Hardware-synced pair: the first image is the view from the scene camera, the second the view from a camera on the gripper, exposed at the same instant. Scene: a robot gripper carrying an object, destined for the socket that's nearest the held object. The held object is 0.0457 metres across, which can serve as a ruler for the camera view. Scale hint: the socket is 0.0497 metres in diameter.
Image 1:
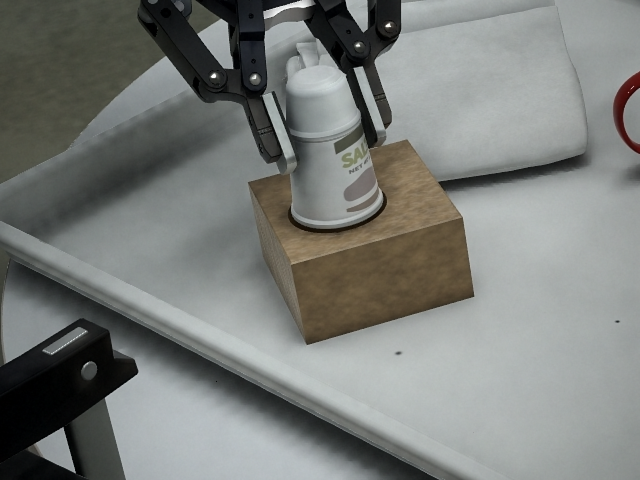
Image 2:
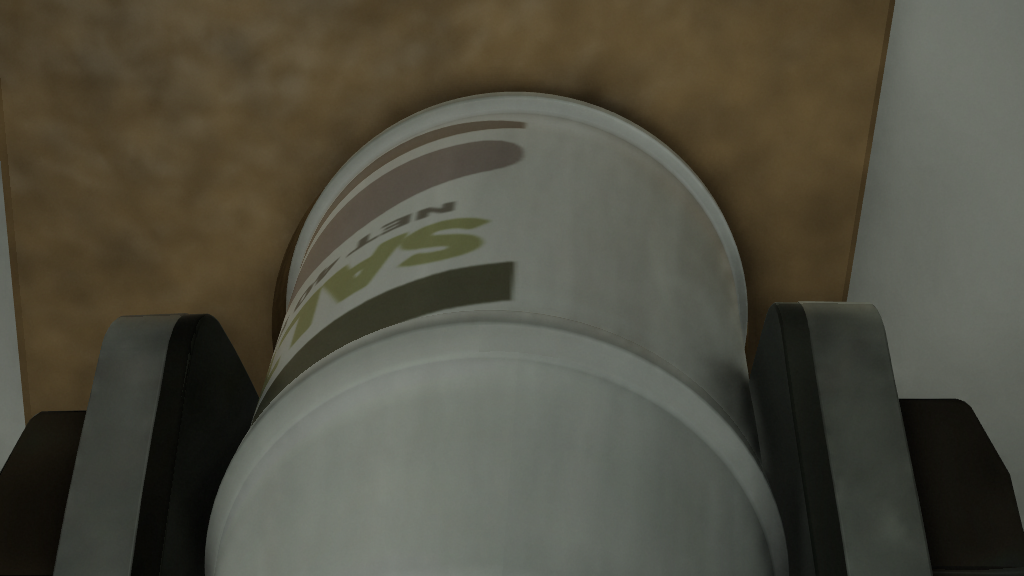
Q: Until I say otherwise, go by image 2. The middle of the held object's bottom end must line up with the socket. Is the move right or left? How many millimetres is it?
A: left, 0.6 mm
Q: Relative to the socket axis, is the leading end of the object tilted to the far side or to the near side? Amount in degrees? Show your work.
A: Leading end at (516, 315)
30 mm back along its center line: (505, 458)
If it were straight, that would be at (507, 457)
The difference has a component of 1.3 px to the far side
At about 11.48 px/mm, that's 1.3 / 11.48 = 0.1 mm
Its rear end leans asin(0.1 / 30) = 0° that way
=> 0°
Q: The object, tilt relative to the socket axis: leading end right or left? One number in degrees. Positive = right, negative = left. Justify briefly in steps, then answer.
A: Leading end at (516, 315)
30 mm back along its center line: (505, 458)
If it were straight, that would be at (507, 457)
The difference has a component of 2.6 px left
At about 12.9 px/mm, that's 2.6 / 12.9 = 0.2 mm
Its rear end leans asin(0.2 / 30) = 0° that way
=> 0
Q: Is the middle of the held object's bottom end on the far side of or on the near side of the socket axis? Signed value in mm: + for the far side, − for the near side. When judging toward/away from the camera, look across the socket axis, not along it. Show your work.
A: Image 2: leading end at (516, 315), socket at (508, 342)
Image 1: leading end at (337, 205), socket at (337, 207)
Let g be the gap along the axis, d the offset away from image 2's camera, and s the offset to the right in image 2
s ≈ 0.6 mm
In image 2 it looks -2.8 mm out along the axis: 0.39 g + 0.92 d - 0.01 s = -2.8
In image 1 it looks 0.6 mm out along the axis: 0.88 g + 0.47 d - 0.08 s = 0.6
Solving: g = 3.0 mm, d = -4.3 mm
=> -4.3
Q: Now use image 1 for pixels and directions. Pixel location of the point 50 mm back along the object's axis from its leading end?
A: (321, 115)
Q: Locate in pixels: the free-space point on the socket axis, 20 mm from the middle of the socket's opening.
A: (330, 171)
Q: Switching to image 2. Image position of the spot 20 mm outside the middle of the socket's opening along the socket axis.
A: (502, 430)
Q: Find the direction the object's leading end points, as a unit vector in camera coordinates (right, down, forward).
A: [0.03, -0.35, 0.94]
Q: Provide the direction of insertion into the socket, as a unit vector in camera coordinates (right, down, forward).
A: [0.02, -0.34, 0.94]
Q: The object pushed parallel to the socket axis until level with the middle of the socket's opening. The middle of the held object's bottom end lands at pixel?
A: (516, 304)
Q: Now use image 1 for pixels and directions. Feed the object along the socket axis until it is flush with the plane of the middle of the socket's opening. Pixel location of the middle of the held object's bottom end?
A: (338, 211)
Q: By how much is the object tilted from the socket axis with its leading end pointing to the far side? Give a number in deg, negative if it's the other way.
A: 0
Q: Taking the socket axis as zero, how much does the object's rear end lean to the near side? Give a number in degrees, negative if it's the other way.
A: 0
